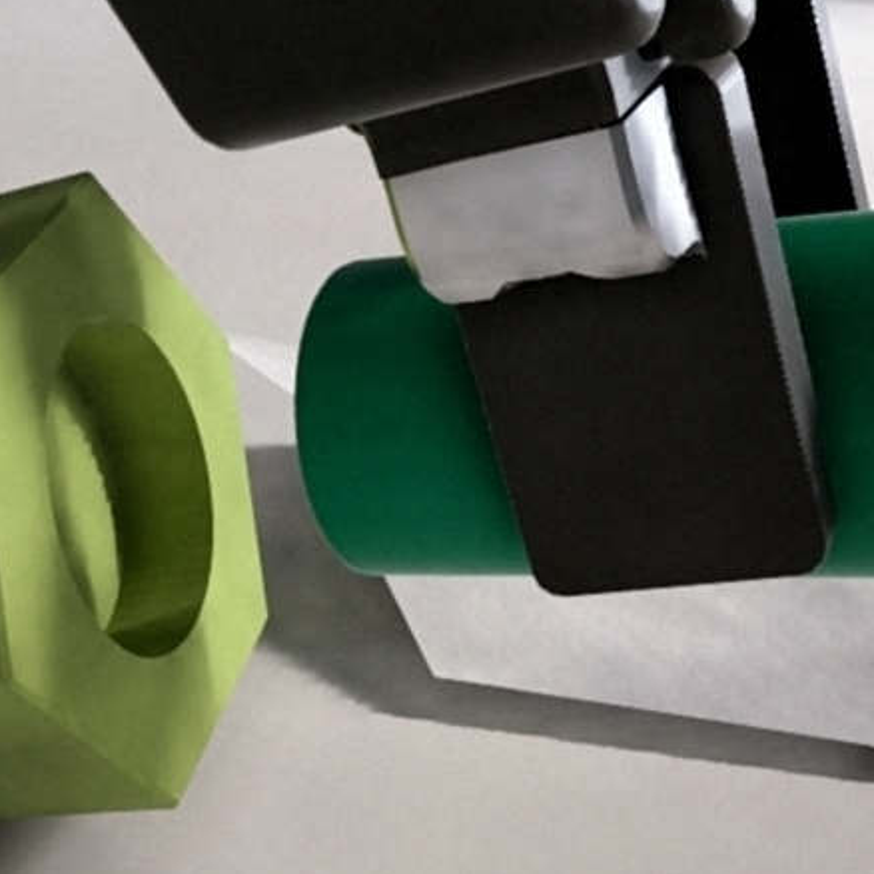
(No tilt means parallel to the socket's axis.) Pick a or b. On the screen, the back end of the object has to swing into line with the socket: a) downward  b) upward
b
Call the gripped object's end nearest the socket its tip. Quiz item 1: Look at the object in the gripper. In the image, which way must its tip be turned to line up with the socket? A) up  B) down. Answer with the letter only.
B
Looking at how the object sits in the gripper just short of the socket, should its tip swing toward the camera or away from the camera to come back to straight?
Its tip should swing 4° toward the camera.
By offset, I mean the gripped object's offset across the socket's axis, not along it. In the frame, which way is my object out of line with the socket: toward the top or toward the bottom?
top
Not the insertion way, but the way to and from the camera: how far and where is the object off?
3 mm too far from the camera
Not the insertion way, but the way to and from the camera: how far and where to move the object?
3 mm closer to the camera
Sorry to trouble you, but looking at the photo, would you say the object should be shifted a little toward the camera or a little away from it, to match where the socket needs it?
toward
